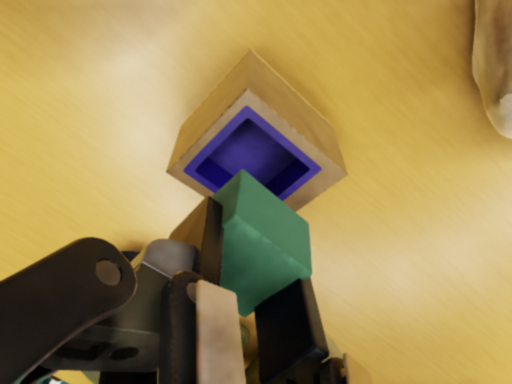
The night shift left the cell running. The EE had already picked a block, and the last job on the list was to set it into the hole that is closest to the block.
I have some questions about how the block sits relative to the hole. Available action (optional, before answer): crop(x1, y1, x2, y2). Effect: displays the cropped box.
crop(120, 20, 430, 330)
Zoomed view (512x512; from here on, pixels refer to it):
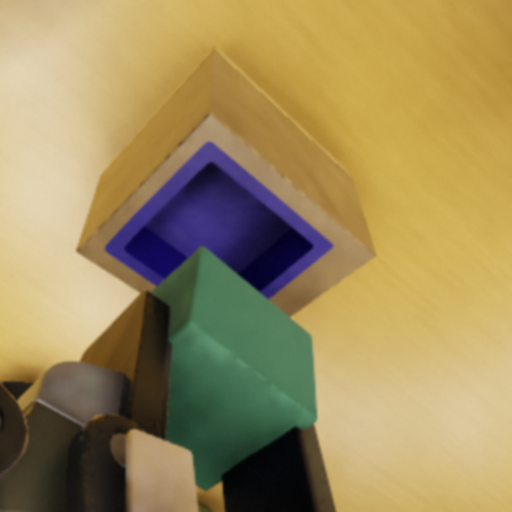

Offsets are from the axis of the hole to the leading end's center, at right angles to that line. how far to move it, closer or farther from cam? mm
closer, 3.2 mm

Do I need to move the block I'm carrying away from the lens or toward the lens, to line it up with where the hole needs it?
I need to move it toward the lens.

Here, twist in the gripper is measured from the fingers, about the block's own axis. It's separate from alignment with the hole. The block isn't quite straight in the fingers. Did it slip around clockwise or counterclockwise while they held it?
It slipped around clockwise, 2.3 degrees.

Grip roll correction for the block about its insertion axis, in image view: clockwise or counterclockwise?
counterclockwise

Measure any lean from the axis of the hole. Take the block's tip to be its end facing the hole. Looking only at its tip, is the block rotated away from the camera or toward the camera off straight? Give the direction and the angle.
Away from the camera, 5.2°

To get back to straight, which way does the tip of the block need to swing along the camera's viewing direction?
Toward the camera

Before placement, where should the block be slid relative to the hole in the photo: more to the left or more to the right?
It should be slid more to the right.

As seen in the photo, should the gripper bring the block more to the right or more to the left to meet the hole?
It should bring it more to the right.

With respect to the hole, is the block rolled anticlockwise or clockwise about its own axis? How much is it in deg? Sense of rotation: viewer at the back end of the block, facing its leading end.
1.4° clockwise

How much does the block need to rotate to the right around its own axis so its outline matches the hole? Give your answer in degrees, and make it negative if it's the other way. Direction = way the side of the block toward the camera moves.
-1.4

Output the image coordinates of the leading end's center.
(210, 333)

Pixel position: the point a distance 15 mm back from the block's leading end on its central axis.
(206, 379)

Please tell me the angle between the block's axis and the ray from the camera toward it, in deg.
40.3

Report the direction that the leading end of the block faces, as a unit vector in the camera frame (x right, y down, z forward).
[0.03, -0.58, 0.81]

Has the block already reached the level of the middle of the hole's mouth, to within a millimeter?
No

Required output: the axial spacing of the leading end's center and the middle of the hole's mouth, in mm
27.8

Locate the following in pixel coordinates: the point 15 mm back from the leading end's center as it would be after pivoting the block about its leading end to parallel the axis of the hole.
(208, 384)

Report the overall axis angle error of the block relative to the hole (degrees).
5.4
